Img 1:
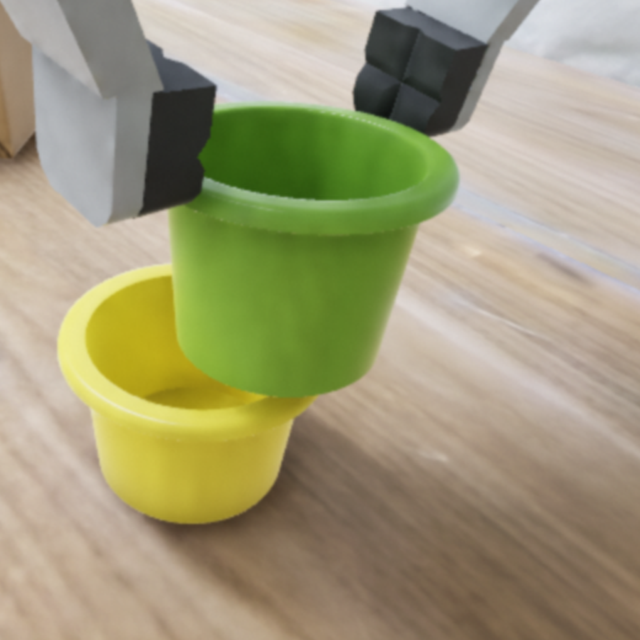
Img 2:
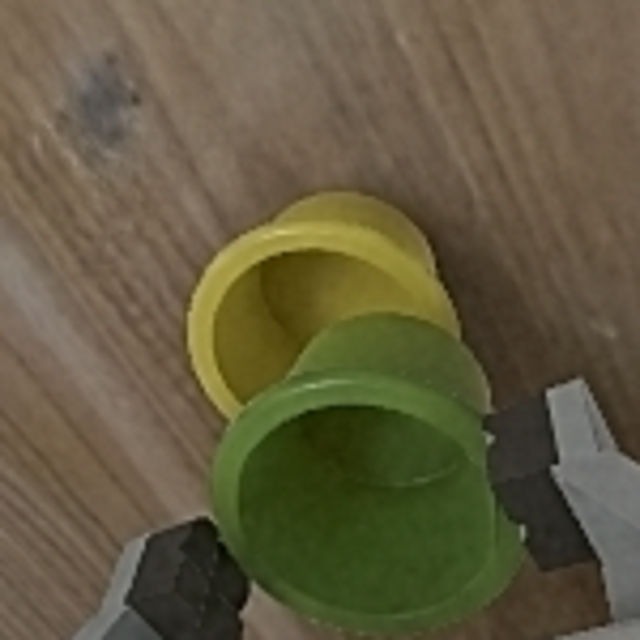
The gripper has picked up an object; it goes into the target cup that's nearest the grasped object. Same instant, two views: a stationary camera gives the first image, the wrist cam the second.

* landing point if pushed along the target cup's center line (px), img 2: x=390, y=391
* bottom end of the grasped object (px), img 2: x=388, y=402
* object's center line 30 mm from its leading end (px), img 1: x=295, y=184
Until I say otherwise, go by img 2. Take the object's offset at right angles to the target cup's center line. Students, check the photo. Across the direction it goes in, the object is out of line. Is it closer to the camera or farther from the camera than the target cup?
Farther
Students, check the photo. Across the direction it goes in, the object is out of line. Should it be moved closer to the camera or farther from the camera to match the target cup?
Closer
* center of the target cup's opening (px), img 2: x=319, y=353
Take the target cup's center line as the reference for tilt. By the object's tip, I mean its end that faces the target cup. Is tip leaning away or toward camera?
away
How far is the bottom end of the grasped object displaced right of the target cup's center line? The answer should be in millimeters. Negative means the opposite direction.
15.5
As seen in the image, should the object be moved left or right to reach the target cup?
Left
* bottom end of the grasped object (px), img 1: x=277, y=334
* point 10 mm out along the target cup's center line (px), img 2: x=310, y=380
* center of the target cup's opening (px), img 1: x=197, y=331
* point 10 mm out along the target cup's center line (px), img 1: x=200, y=290
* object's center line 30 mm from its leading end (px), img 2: x=368, y=494
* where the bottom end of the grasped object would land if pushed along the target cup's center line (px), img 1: x=275, y=350
